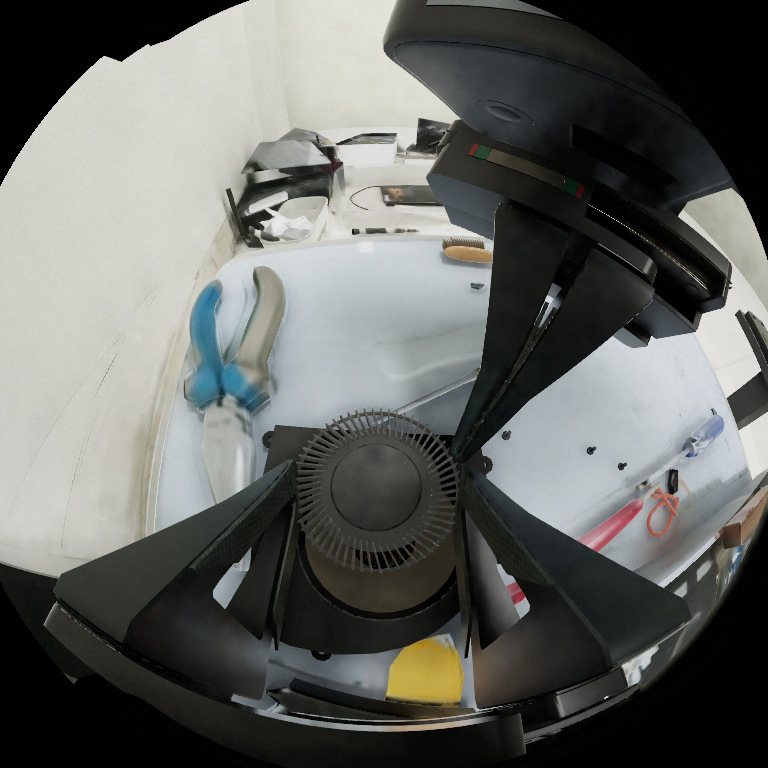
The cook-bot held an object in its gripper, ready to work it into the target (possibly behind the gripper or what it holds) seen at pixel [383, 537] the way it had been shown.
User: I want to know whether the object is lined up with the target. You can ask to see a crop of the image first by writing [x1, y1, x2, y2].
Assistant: [130, 240, 540, 650]
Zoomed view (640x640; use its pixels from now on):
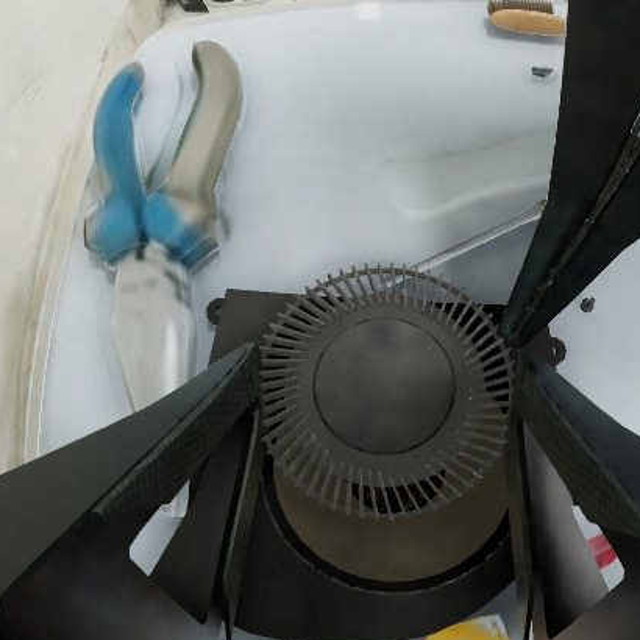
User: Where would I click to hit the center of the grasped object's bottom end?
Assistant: (384, 388)
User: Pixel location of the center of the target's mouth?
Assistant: (395, 465)
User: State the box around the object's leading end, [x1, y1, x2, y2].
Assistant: [256, 269, 513, 518]
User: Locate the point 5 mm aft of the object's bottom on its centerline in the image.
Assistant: (384, 384)
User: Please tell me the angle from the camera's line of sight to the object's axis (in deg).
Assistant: 10°
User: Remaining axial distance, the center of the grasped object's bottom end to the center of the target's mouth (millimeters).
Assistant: Unclear from nearly end-on: probably 0 to 7 mm. A look from the side would help.
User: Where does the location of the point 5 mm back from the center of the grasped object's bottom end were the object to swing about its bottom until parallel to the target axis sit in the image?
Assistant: (384, 384)
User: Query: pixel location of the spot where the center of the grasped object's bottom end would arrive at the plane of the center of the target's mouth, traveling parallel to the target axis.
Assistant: (384, 390)
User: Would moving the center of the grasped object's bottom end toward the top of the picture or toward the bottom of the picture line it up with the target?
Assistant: down
